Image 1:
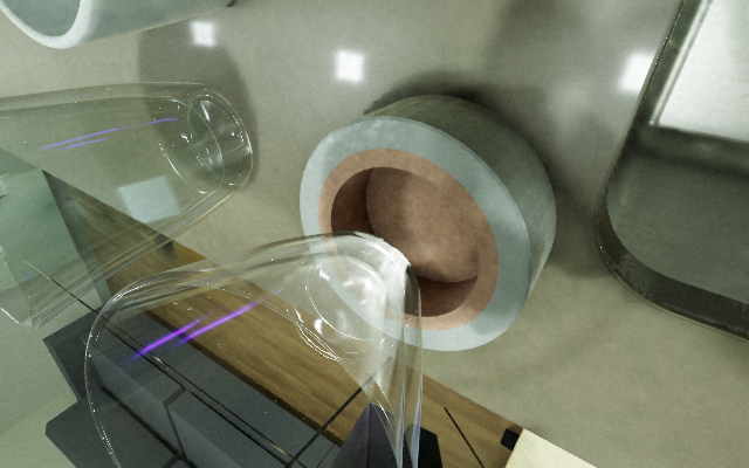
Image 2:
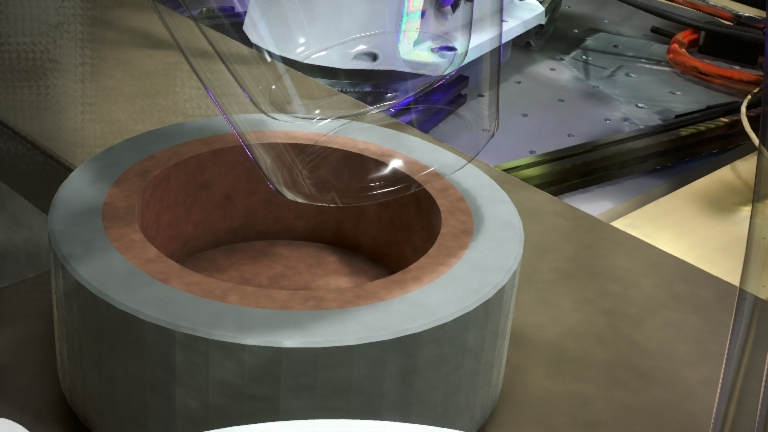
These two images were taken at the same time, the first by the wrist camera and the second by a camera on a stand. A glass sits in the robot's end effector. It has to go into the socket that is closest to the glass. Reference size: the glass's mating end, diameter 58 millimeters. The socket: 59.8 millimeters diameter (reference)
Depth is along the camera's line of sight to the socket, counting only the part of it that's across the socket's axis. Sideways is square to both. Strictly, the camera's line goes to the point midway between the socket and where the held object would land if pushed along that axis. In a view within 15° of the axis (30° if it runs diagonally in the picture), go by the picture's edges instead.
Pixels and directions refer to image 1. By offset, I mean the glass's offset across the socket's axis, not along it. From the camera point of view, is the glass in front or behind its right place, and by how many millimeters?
Behind, 18.1 mm
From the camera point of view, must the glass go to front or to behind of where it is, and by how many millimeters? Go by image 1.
To front, 18.1 mm
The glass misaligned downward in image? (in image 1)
Yes
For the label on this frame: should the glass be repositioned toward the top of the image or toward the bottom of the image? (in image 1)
Top
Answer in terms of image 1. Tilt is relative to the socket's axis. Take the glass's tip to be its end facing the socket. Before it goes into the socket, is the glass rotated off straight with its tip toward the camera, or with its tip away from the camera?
It's rotated with its tip away from the camera.
